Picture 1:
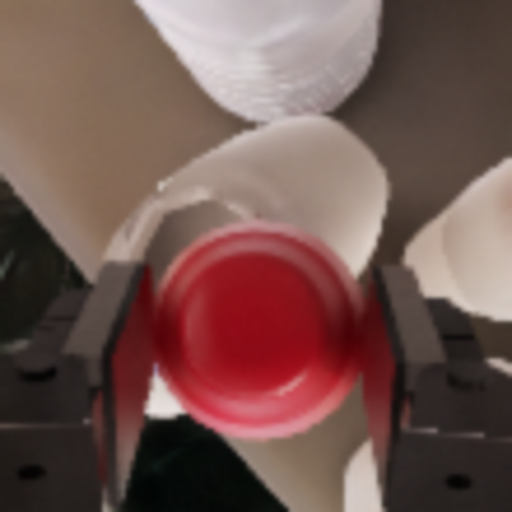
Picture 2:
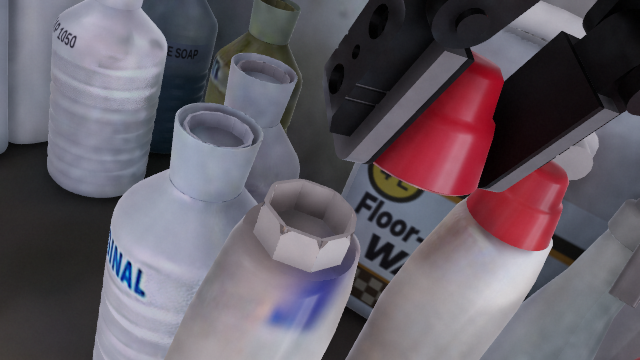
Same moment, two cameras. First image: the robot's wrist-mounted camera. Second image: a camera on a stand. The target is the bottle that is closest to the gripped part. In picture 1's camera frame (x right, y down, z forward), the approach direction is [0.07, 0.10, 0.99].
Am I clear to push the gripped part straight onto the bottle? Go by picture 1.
No. Swing the gripped part's rear end 4 degrees to the left and 3 degrees toward the bottom of the picture, pivoting on its leading end. Shift the gripped part 1.5 cm to the left and 1.2 cm toward the top of the picture. Then guide it straight on.
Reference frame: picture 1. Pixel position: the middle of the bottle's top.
[195, 259]
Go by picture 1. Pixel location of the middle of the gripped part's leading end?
[258, 329]
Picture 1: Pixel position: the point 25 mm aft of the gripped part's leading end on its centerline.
[253, 327]
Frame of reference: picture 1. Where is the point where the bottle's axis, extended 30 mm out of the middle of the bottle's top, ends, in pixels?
[167, 254]
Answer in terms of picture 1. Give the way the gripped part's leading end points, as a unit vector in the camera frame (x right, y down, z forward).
[0.01, 0.15, 0.99]
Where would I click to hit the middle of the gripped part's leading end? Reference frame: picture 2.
[411, 157]
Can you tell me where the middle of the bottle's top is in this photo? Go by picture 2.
[311, 207]
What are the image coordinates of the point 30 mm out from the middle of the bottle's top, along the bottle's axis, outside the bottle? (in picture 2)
[347, 117]
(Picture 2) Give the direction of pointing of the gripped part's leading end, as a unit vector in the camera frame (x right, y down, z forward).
[-0.36, 0.82, 0.45]
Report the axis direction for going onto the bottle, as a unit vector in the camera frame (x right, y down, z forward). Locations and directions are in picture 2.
[-0.32, 0.79, 0.52]
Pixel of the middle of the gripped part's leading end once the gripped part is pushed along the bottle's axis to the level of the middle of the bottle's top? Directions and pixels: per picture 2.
[370, 238]
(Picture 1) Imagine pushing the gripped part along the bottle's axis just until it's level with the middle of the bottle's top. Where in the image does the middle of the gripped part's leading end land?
[272, 324]
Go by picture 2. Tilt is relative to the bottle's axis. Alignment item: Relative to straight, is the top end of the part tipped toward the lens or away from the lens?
The top end is tipped 5° away from the lens.
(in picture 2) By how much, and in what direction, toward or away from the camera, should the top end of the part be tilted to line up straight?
5° toward the camera
